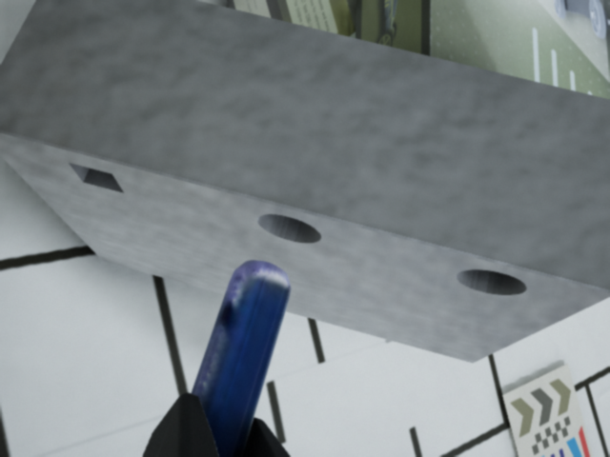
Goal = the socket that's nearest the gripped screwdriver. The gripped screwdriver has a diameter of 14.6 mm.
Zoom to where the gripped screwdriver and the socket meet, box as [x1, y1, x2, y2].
[130, 107, 480, 457]
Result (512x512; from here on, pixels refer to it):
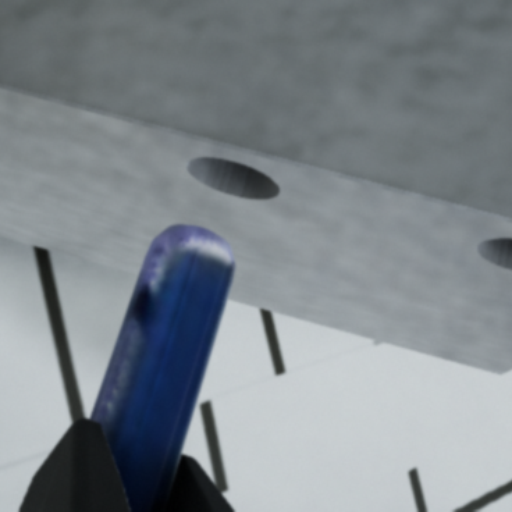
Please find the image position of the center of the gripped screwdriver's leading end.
(200, 233)
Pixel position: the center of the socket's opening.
(232, 179)
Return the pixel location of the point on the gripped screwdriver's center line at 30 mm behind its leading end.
(142, 414)
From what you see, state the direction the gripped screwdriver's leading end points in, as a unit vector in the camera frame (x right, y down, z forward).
[0.26, -0.87, 0.42]
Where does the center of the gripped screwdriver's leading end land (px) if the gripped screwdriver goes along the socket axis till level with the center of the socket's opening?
(218, 175)
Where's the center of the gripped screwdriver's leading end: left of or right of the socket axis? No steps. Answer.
left
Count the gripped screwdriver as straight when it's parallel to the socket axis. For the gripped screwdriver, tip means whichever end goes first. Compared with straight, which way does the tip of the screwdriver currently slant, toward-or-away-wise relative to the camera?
Away from the camera
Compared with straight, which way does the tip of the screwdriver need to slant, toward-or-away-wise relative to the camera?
Toward the camera
